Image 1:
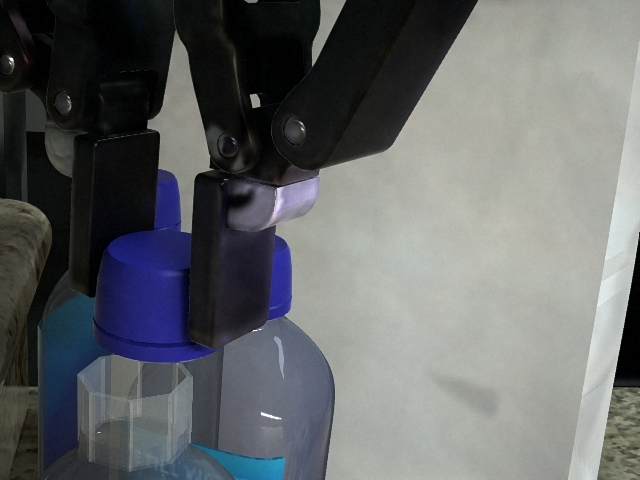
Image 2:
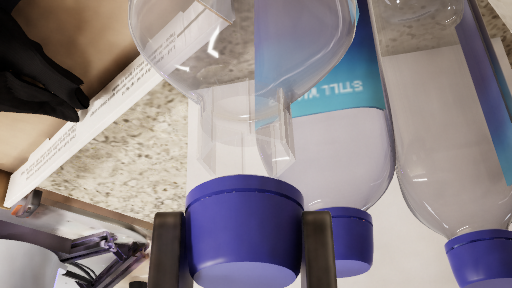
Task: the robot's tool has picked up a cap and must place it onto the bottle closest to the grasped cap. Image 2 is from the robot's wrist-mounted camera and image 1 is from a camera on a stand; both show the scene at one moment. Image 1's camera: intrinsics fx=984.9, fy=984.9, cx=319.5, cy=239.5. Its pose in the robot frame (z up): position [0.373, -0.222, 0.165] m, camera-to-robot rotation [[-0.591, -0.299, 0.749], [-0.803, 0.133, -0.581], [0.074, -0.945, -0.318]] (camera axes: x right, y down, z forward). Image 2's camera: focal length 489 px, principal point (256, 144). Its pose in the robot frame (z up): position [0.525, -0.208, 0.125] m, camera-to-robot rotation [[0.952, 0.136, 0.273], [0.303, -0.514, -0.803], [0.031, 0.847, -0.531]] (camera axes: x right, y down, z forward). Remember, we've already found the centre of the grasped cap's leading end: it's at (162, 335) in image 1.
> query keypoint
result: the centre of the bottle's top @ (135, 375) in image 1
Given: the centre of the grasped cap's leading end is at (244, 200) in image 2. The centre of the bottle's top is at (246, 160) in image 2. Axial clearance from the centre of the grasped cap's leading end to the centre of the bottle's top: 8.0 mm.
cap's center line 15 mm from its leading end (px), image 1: (163, 275)
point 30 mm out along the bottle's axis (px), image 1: (137, 252)
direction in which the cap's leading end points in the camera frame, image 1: [-0.08, 0.94, 0.34]
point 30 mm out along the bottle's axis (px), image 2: (249, 272)
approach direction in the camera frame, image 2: [-0.03, -0.85, 0.53]
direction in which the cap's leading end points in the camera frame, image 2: [-0.01, -0.84, 0.54]
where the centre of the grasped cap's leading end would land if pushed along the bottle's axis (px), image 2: (244, 174)
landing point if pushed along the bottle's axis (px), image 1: (161, 366)
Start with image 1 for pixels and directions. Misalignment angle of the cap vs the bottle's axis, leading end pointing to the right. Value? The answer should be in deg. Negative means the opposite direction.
0
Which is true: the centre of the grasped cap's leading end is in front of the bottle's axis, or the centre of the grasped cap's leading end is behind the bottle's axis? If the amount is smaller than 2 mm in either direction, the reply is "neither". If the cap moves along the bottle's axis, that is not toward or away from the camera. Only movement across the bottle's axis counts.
behind
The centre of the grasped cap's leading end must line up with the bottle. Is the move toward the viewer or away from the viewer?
toward
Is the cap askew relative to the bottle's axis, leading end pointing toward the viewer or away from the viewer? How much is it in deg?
1° away
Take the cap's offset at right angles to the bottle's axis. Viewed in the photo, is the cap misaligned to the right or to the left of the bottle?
Right
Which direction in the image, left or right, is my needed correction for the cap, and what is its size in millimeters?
Left, 5.9 mm
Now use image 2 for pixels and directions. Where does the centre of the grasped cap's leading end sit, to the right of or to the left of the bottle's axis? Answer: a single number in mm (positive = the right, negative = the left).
-0.7
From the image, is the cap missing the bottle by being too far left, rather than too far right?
Yes
